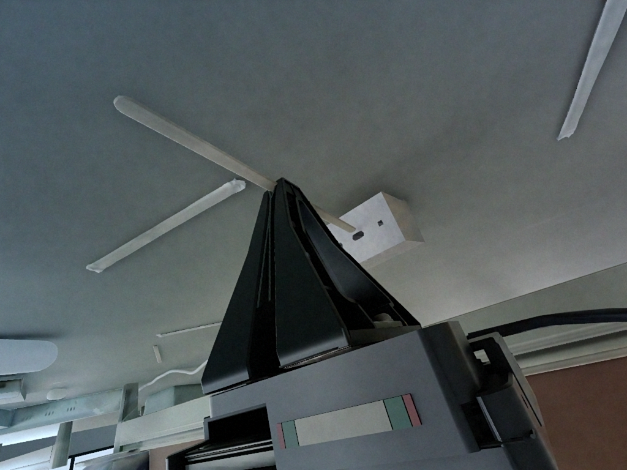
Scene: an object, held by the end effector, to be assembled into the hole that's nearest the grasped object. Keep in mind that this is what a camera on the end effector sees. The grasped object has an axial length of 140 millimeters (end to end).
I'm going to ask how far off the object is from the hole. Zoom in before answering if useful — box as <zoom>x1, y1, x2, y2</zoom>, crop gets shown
<zoom>300, 180, 400, 280</zoom>
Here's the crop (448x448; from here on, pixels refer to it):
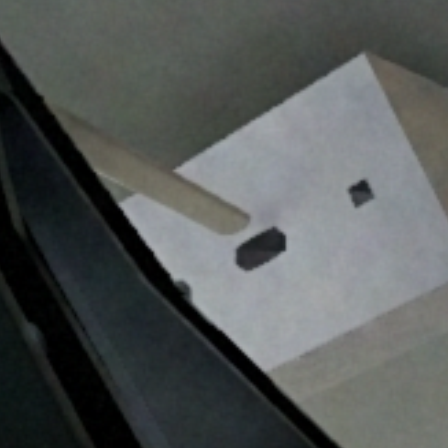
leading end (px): [240, 228]

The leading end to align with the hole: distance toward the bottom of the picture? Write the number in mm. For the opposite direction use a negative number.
2.8

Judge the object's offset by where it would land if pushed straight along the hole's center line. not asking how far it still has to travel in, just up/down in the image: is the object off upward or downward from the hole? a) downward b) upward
b
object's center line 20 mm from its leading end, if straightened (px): [172, 220]
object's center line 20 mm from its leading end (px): [174, 191]
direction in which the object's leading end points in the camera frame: [0.56, 0.24, 0.79]
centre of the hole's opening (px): [260, 249]

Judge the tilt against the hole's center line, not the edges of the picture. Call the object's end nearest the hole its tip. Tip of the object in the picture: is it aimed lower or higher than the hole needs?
lower

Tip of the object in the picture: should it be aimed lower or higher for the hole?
higher

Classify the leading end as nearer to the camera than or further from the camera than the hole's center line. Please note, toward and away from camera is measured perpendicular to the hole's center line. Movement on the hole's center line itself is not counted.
further

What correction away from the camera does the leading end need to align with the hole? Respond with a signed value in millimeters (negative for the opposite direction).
-1.6
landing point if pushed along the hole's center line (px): [252, 229]
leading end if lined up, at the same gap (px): [248, 248]
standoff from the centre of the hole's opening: 3.8 mm

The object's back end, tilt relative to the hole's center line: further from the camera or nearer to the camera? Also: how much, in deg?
1.4° further
